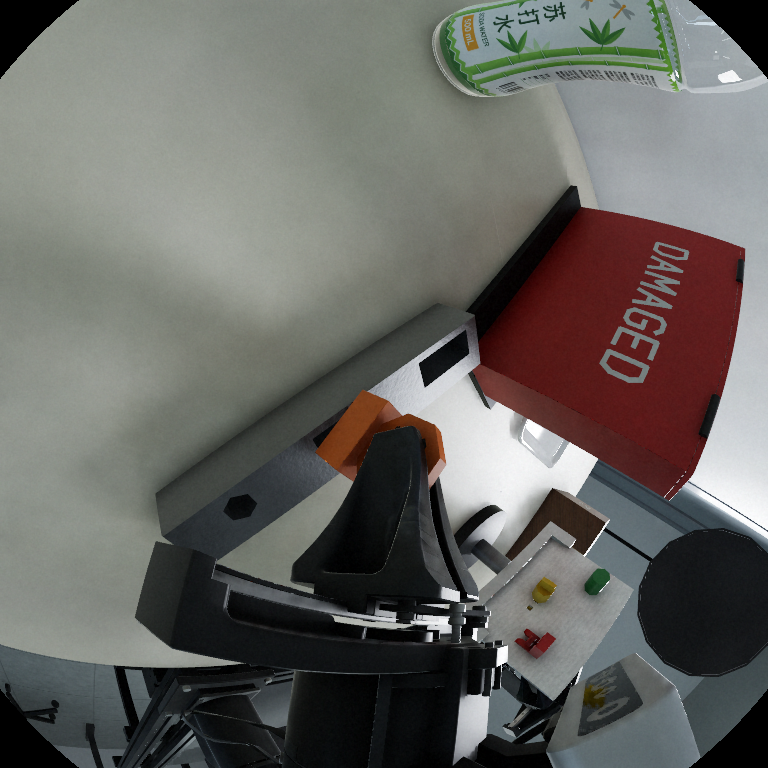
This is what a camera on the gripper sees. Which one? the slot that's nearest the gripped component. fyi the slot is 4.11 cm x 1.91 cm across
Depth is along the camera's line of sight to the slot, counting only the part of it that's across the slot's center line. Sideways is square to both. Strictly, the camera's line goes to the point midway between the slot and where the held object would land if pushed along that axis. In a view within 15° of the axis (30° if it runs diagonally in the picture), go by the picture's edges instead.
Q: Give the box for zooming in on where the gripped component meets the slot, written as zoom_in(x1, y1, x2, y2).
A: zoom_in(240, 330, 480, 570)
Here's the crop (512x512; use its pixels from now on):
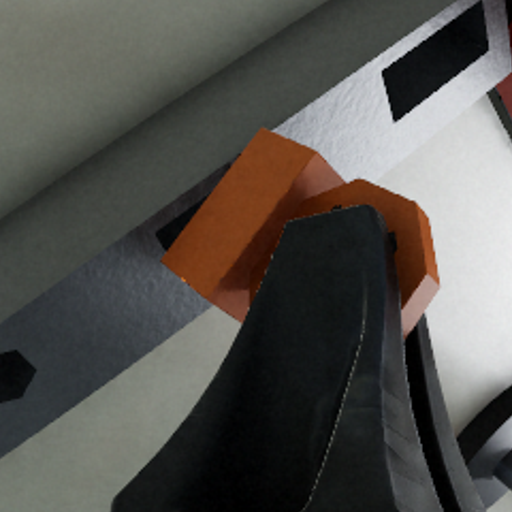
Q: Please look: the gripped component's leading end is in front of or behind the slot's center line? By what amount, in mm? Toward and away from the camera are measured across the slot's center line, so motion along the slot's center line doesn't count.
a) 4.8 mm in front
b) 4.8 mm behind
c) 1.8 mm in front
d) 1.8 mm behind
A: a
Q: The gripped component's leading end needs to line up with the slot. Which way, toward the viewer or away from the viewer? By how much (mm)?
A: away, 4.8 mm
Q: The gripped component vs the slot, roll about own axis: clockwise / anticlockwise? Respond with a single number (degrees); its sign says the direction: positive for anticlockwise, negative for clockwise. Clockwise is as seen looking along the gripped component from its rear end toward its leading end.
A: +16
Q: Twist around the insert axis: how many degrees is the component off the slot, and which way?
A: 16°, counterclockwise
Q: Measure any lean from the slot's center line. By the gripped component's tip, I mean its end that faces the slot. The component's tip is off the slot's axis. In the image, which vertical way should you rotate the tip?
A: Up
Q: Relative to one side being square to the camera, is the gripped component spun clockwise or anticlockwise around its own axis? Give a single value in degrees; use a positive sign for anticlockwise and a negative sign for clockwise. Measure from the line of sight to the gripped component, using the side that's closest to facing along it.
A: -7
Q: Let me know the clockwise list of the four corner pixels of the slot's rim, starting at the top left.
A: (154, 233), (288, 137), (308, 189), (184, 280)
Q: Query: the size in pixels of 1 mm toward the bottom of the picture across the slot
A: 4.0
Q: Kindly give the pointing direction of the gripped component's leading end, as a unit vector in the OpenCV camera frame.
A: [-0.62, -0.23, 0.75]
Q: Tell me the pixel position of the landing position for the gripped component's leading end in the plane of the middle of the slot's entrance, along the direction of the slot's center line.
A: (223, 202)
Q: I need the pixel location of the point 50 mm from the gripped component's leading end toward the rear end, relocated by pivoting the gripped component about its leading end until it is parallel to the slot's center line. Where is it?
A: (364, 332)
